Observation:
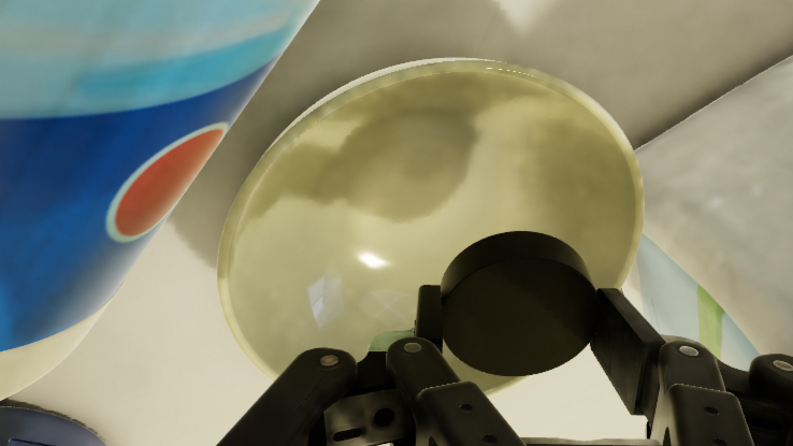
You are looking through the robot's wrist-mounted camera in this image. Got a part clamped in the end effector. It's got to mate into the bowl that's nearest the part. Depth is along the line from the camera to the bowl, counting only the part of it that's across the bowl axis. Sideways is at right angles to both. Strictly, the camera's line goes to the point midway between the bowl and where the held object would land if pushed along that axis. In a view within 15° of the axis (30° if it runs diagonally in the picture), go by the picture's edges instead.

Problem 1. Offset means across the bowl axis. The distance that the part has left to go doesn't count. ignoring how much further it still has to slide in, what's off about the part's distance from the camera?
it's too far

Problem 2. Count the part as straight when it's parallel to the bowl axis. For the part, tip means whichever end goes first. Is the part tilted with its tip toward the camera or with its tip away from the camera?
It's tilted 8° with its tip away from the camera.

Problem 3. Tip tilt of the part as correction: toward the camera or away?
As correction, the tip should be tilted 8° toward the camera.

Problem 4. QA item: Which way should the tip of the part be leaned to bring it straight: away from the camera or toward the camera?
The tip should be leaned 8° toward the camera.

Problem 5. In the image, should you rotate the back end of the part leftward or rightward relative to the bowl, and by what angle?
Rightward, 12°

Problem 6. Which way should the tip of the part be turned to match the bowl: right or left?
Left

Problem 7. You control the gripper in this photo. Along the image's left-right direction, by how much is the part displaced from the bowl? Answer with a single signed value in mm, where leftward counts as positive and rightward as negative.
-18.2 mm

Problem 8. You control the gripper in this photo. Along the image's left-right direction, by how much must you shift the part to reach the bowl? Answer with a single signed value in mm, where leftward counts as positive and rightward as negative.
+18.2 mm

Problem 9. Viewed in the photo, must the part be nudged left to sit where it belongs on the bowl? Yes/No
Yes
